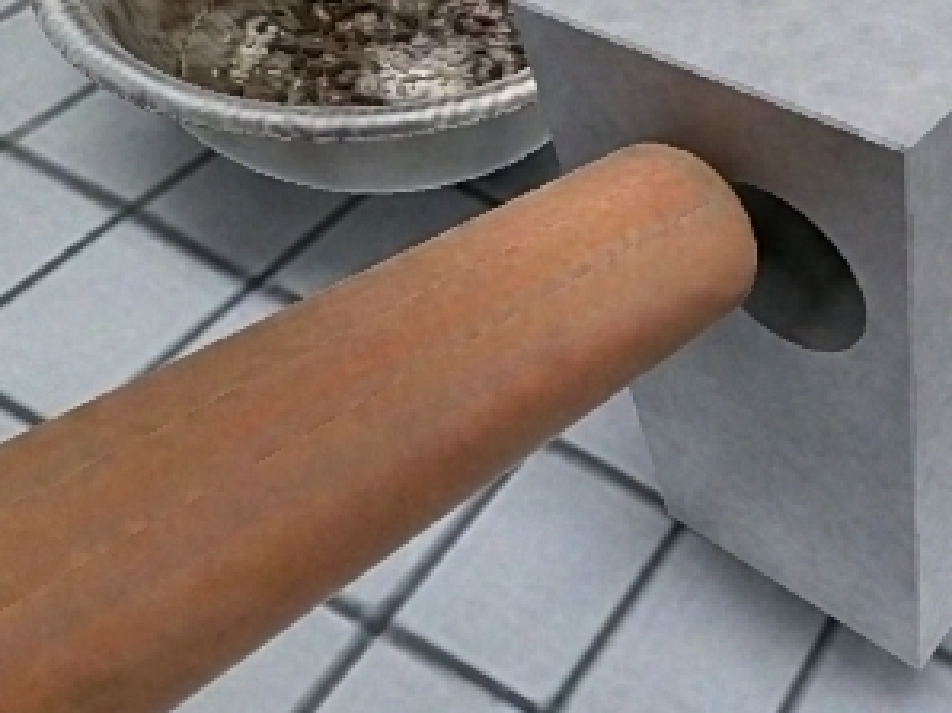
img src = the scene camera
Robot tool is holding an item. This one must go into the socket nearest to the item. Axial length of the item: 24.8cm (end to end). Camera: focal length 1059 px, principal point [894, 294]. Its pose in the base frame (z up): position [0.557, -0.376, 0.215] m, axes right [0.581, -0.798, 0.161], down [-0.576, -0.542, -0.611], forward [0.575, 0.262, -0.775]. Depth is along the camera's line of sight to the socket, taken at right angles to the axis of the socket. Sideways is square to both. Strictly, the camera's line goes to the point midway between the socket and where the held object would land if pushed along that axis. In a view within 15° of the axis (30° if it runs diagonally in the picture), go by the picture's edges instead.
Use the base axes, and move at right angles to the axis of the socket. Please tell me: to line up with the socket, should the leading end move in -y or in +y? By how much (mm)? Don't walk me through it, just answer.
-y, 13.0 mm
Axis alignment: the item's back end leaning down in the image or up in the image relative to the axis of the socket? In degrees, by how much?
Up, 6°
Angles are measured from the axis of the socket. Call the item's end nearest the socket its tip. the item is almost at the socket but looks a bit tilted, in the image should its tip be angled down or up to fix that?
its tip should be angled up.
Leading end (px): [688, 223]
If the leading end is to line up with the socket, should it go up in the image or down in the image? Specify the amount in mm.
Down, 12.6 mm
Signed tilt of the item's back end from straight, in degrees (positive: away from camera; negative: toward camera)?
-11°
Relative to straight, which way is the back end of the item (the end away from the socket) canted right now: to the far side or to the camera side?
Camera side
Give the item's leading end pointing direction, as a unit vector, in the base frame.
[0.97, 0.02, -0.22]
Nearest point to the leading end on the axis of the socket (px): [762, 283]
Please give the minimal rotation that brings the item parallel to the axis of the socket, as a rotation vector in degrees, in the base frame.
[0, -13, 0]
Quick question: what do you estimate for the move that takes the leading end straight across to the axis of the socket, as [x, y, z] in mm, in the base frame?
[0.3, -13.0, -2.2]
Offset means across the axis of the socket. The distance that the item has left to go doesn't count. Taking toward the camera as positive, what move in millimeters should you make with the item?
4.0 mm
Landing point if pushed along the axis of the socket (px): [703, 211]
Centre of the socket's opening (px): [776, 270]
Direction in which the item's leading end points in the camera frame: [0.52, -0.44, 0.74]
